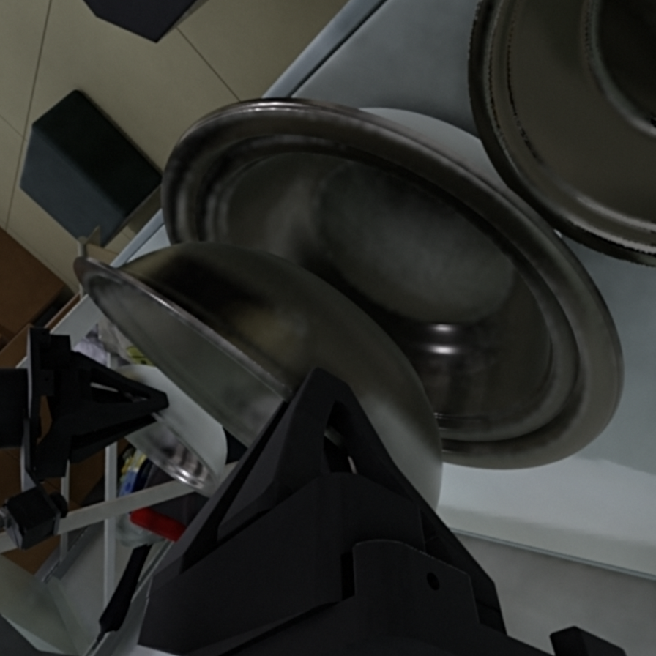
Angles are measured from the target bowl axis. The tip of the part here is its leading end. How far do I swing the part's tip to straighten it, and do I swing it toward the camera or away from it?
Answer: 8°, away from the camera
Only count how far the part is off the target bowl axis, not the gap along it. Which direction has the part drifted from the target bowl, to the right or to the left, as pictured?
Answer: It has drifted to the left.
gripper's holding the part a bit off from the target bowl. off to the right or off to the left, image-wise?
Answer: to the left
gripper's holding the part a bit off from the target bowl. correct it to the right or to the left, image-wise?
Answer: to the right
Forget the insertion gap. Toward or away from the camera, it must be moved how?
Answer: Away from the camera
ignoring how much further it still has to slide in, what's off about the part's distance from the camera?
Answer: it's too close
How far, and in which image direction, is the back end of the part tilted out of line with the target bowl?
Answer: 4° to the left
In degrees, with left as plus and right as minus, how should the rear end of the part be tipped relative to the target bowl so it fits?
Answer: -4°
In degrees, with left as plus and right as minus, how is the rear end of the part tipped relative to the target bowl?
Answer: +4°
